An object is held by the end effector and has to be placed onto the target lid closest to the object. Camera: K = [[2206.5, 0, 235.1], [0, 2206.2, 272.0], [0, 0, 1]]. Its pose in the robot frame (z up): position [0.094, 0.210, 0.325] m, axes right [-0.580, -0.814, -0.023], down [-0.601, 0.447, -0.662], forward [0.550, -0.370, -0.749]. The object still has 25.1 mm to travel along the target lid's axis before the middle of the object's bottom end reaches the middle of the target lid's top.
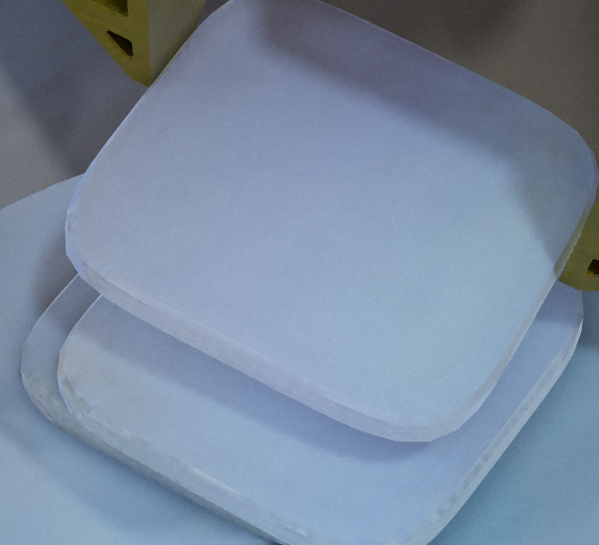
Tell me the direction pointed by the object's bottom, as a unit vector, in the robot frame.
[0.16, 0.08, -0.98]
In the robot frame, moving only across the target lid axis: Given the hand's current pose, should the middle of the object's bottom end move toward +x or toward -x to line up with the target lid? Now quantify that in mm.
4.0 mm -x
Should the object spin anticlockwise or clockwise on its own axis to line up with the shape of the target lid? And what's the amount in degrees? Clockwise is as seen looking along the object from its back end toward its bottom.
7 degrees clockwise
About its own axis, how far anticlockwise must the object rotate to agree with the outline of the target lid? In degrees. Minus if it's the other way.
-7
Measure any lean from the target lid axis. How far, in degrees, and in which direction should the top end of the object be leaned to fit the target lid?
9° to the left
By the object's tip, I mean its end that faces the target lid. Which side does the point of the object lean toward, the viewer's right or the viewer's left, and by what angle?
The viewer's left, 9°
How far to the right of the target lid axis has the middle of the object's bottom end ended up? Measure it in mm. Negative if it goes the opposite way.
2.1
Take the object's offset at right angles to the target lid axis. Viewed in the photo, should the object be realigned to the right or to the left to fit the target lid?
Left
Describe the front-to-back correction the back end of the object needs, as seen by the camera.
Leaning away from the camera
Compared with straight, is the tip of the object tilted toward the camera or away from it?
The tip is tilted 5° away from the camera.
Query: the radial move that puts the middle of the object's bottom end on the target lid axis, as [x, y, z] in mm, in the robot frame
[-4.0, 5.6, 0.0]
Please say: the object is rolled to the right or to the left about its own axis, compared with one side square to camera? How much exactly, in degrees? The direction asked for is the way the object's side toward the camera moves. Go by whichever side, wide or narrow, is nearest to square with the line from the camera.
14 degrees left
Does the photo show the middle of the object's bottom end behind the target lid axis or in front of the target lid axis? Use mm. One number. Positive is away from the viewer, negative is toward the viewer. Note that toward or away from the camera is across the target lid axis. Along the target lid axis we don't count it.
6.6
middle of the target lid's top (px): (322, 328)
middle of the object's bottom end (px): (335, 209)
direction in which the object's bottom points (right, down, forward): [-0.13, 0.59, 0.80]
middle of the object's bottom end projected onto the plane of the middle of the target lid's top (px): (334, 301)
